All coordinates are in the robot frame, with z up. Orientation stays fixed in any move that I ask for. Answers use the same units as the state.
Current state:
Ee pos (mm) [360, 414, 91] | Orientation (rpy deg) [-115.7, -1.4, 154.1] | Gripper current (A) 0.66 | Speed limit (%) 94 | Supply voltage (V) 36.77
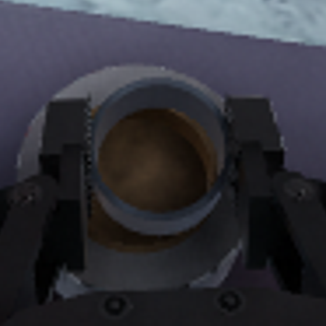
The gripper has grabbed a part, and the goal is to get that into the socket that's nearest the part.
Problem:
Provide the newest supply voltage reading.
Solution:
36.77 V

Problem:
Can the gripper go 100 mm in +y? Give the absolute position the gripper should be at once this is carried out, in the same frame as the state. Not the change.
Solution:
[360, 514, 91]
